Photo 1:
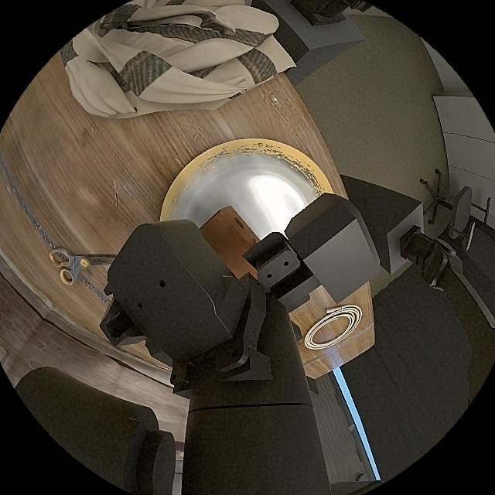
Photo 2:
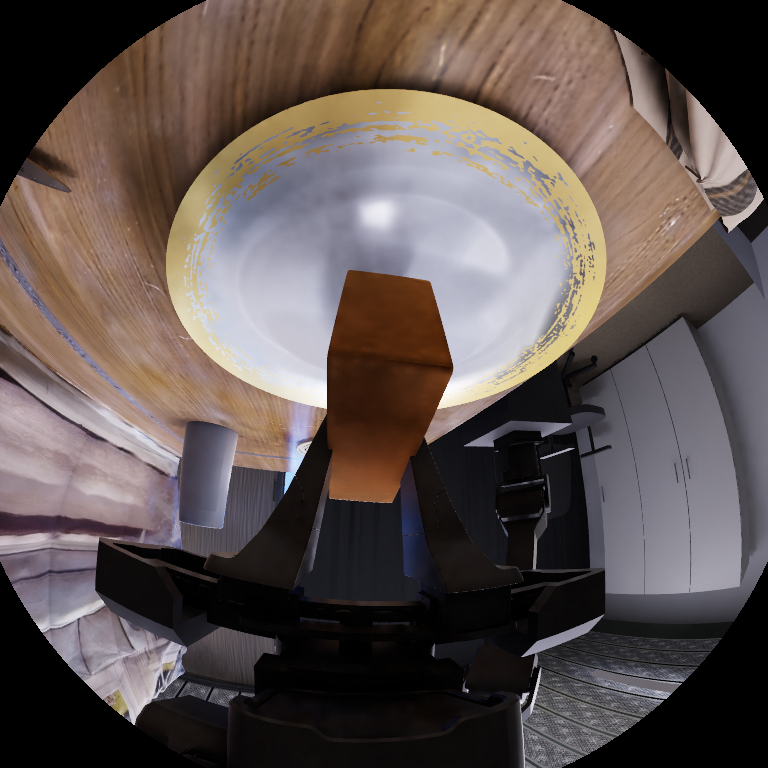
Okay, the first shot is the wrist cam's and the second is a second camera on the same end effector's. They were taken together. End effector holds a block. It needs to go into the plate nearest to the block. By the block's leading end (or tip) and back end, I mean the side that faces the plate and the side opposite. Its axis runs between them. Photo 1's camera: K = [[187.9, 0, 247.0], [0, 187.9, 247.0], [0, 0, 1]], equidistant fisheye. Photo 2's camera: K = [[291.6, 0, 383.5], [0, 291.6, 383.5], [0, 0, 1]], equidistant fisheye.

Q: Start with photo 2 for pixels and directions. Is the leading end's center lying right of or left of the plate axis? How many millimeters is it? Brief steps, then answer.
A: Leading end at (374, 363), plate at (387, 335)
Gap along the axis ≈ 26.0 mm
Pushed straight in, it lands at (374, 322)
Its miss has a component of 13.2 px left
Scale that way ≈ 1.76 px/mm
Offset = 13.2 / 1.76 = 7.5 mm
Final answer: Left, 7.5 mm

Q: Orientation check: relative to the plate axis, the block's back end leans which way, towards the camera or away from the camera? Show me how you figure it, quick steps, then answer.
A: If it were straight, the block would be seen about 60° from end-on
It's seen about 42° from end-on
Its back end leans 60 - 42 = 18° towards the camera, so its leading end points away from the camera
Final answer: Towards

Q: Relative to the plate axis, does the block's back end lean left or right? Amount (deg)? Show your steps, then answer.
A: Leading end at (374, 363)
50 mm back along its center line: (371, 449)
If it were straight, that would be at (373, 462)
The difference has a component of 1.4 px left
At about 2.41 px/mm, that's 1.4 / 2.41 = 0.6 mm
Its back end leans asin(0.6 / 50) = 1° that way, so its leading end points right
Final answer: Left, 1°

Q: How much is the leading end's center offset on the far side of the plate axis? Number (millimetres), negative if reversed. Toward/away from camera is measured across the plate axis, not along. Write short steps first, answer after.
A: Photo 2: leading end at (374, 363), plate at (387, 335)
Photo 1: leading end at (247, 245), plate at (254, 237)
Let g be the gap along the axis, d the offset away from photo 2's camera, and s the offset to the right in photo 2
s ≈ -7.5 mm
In photo 2 it looks 14.0 mm out along the axis: 0.81 g + 0.58 d + 0.02 s = 14.0
In photo 1 it looks 5.3 mm out along the axis: 0.45 g + 0.79 d - 0.41 s = 5.3
Solving: g = 26.1 mm, d = -12.0 mm
Final answer: -12.0
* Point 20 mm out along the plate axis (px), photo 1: (257, 244)
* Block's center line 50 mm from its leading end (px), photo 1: (241, 259)
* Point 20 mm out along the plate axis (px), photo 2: (388, 364)
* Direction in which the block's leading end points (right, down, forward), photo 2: [0.00, -0.72, 0.69]
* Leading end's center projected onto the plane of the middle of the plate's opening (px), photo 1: (244, 236)

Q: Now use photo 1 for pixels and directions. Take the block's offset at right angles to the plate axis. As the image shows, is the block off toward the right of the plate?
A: No

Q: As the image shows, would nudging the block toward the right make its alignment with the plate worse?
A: No
